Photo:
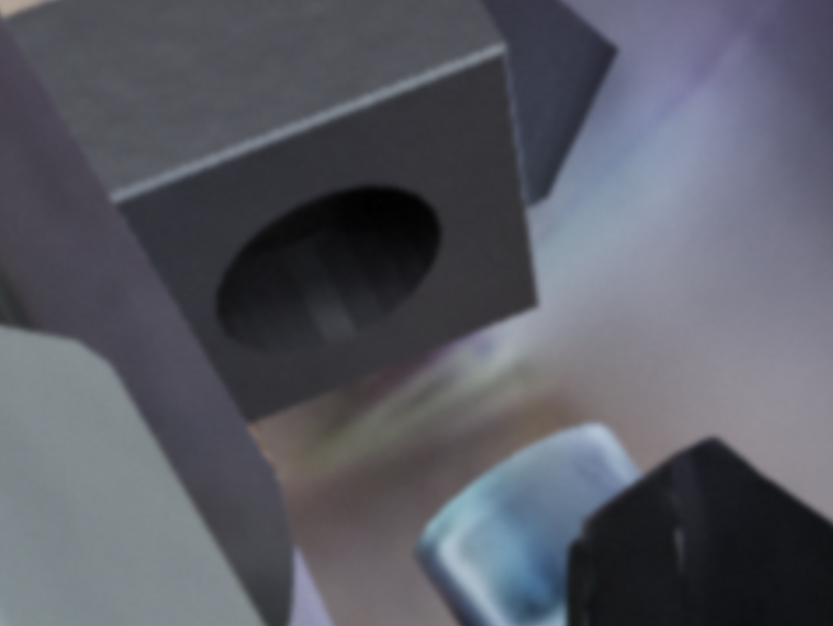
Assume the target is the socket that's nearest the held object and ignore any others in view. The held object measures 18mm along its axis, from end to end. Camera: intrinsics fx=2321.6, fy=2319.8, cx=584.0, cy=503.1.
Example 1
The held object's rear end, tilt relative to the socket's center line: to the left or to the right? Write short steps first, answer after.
Leading end at (511, 495)
10 mm back along its center line: (586, 603)
If it were straight, that would be at (567, 603)
The difference has a component of 18.3 px to the right
At about 13.84 px/mm, that's 18.3 / 13.84 = 1.3 mm
Its rear end leans asin(1.3 / 10) = 7° that way, so its leading end points to the left
=> Right
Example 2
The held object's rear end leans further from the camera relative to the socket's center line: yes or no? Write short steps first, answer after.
If it were straight, the held object would be seen about 61° from end-on
It's seen about 73° from end-on
Its rear end leans 73 - 61 = 12° further from the camera, so its leading end points nearer to the camera
=> Yes
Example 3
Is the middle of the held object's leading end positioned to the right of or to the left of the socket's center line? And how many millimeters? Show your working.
Leading end at (511, 495), socket at (329, 272)
Gap along the axis ≈ 25.7 mm
Pushed straight in, it lands at (382, 243)
Its miss has a component of 60.1 px to the right
Scale that way ≈ 12.64 px/mm
Offset = 60.1 / 12.64 = 4.8 mm
=> Right, 4.8 mm
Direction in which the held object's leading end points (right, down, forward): [-0.56, -0.78, 0.28]
